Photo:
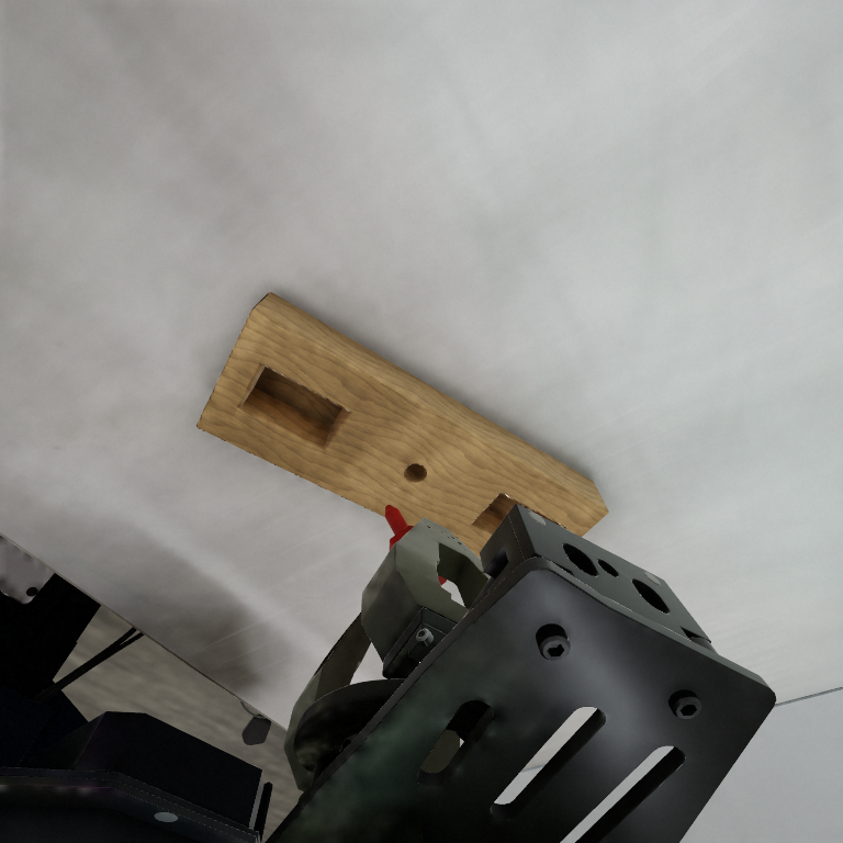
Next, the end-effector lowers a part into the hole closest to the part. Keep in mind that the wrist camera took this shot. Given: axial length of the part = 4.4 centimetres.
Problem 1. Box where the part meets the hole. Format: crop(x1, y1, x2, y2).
crop(330, 440, 460, 570)
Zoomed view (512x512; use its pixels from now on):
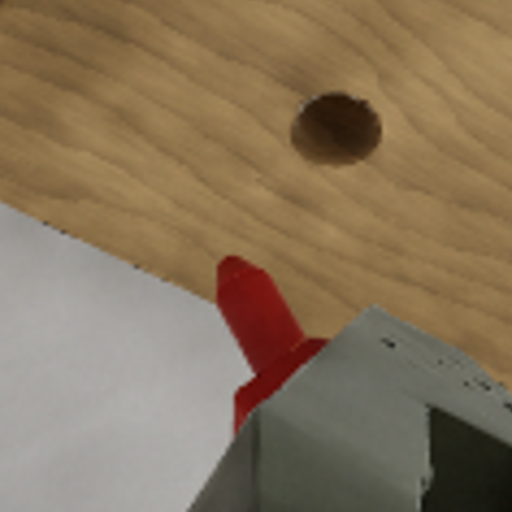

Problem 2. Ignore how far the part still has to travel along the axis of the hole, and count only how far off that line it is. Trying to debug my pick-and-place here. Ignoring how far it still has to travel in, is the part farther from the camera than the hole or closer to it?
Farther

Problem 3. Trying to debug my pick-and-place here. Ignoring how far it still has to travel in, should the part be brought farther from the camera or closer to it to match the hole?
Closer

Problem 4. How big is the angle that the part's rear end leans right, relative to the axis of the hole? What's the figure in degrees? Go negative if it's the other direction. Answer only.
24

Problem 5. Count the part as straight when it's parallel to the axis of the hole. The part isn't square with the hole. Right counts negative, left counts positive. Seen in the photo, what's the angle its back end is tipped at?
-24°

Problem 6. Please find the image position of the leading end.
(228, 264)

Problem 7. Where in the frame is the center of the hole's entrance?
(335, 130)

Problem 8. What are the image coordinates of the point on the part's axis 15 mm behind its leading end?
(278, 352)

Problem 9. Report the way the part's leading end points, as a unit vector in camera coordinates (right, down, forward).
[-0.42, -0.50, 0.76]

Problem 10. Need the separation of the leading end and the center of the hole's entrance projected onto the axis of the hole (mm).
13.1 mm

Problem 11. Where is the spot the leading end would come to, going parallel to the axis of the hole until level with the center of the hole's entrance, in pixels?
(234, 192)

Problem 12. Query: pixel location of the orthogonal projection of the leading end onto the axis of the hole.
(334, 200)
